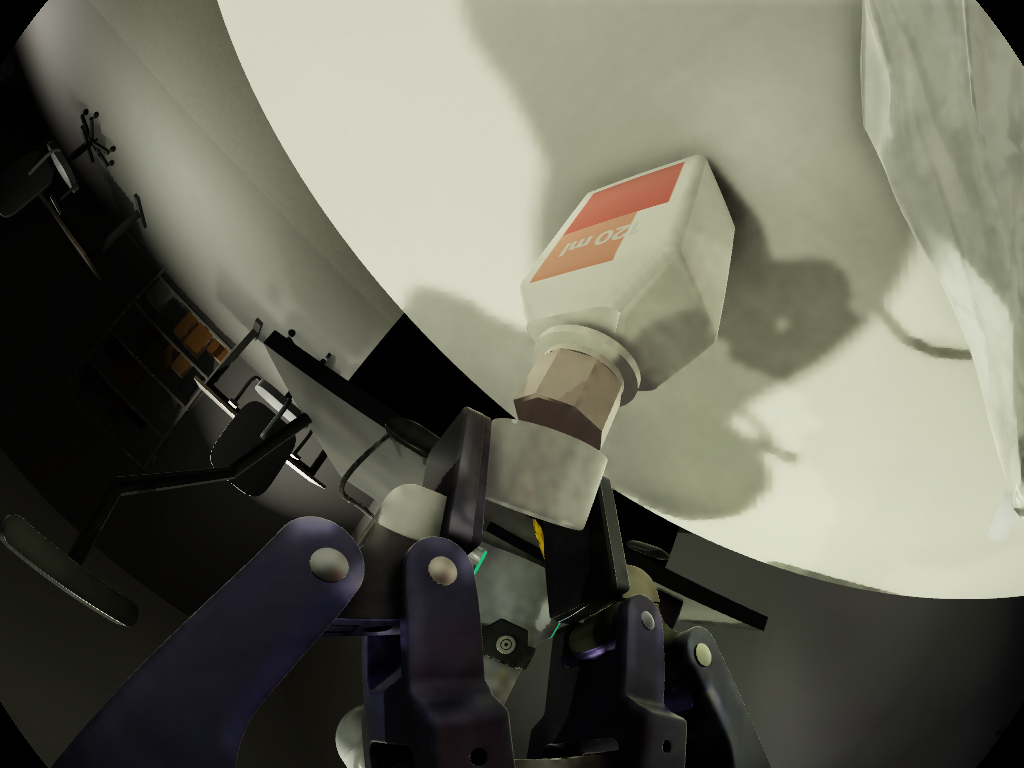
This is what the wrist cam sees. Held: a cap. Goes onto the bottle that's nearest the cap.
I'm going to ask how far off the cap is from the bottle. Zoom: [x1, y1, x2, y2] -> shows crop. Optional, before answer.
[460, 360, 640, 540]
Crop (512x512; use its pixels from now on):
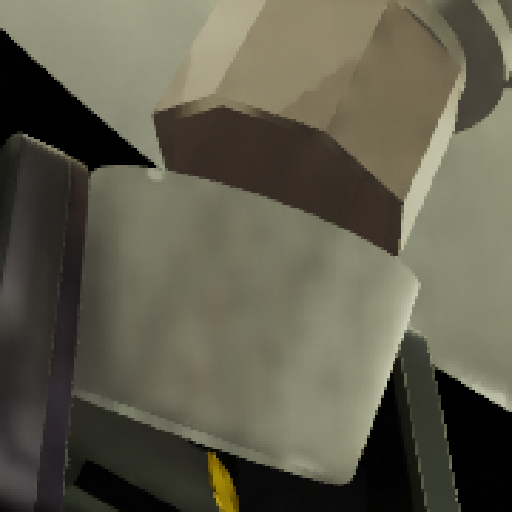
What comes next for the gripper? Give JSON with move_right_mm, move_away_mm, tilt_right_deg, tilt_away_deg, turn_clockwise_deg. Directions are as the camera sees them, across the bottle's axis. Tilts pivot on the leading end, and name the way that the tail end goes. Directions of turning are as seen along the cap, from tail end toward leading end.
{"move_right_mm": -0.1, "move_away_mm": -2.9, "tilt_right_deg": -7, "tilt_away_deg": -12, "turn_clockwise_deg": 0}
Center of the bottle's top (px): [276, 187]
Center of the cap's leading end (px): [252, 237]
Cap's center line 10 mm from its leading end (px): [214, 344]
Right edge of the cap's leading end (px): [414, 293]
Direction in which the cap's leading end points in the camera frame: [0.35, -0.89, 0.31]
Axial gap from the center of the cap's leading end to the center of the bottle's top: 3.9 mm
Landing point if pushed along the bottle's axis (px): [271, 201]
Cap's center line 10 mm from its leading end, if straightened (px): [202, 333]
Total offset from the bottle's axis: 2.9 mm
